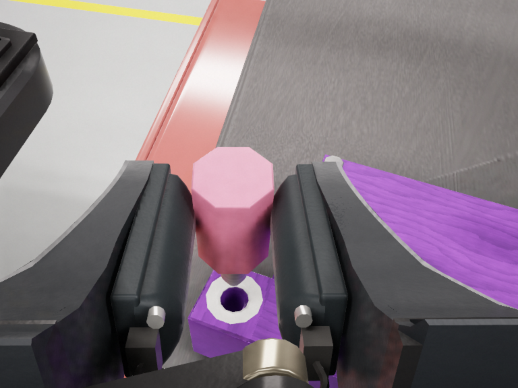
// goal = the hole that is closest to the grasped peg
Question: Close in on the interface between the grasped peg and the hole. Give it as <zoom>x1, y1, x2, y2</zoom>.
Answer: <zoom>130, 220, 290, 380</zoom>
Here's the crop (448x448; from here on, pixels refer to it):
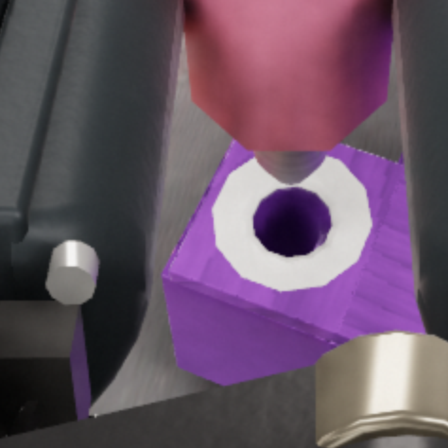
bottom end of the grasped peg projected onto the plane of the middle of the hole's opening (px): (292, 246)

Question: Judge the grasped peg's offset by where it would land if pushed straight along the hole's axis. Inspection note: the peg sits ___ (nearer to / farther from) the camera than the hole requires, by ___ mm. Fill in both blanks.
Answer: Nearer to, 3.9 mm

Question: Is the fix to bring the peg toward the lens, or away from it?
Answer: Away from the lens, 3.9 mm.
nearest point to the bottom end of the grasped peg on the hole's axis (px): (290, 138)
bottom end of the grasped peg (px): (290, 169)
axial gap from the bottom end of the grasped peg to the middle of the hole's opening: 18.4 mm
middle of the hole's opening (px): (292, 216)
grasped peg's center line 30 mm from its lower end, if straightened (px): (288, 8)

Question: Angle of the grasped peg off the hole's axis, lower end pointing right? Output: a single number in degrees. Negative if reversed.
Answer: -0.2
